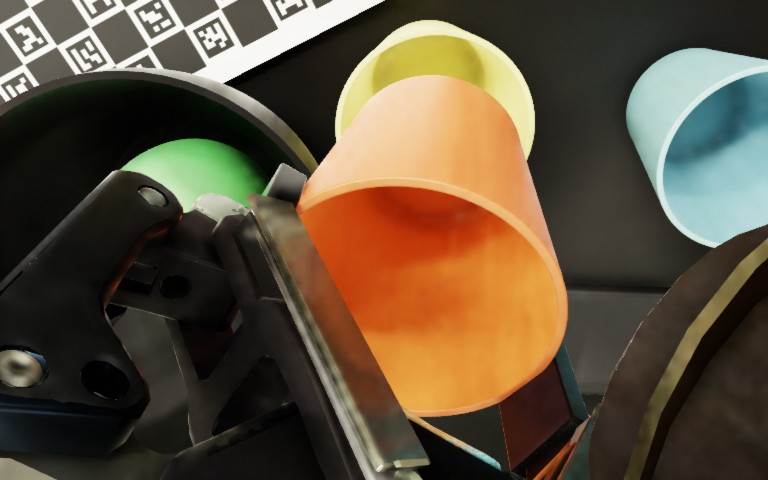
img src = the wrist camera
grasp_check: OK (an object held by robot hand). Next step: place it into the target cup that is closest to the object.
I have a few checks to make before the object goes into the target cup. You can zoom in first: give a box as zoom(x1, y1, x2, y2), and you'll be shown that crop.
zoom(220, 0, 680, 460)
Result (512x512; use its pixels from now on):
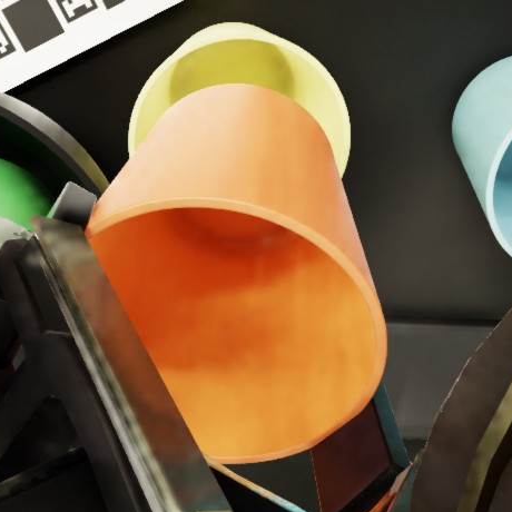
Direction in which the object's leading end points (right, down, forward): [0.14, -0.59, 0.80]

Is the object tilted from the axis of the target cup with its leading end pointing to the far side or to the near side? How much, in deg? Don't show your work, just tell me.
8° to the near side

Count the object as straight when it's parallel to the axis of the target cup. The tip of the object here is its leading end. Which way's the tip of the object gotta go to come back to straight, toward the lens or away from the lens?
Away

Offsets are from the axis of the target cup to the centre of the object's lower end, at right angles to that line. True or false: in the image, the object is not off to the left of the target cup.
False
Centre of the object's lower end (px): (238, 171)
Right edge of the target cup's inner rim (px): (343, 130)
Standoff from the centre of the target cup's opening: 38.9 mm
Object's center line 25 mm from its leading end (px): (230, 215)
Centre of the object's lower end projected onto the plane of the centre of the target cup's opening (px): (233, 133)

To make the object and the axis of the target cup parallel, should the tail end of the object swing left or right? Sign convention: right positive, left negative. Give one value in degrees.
9

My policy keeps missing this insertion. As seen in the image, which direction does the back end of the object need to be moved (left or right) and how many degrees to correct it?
Right, 9 degrees
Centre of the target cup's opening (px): (239, 145)
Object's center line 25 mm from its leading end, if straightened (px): (242, 202)

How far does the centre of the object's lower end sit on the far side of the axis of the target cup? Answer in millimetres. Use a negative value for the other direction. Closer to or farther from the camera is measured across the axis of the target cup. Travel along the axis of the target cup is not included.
-4.8
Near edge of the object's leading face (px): (224, 82)
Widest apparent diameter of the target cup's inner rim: 209 px
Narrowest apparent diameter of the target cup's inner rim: 198 px
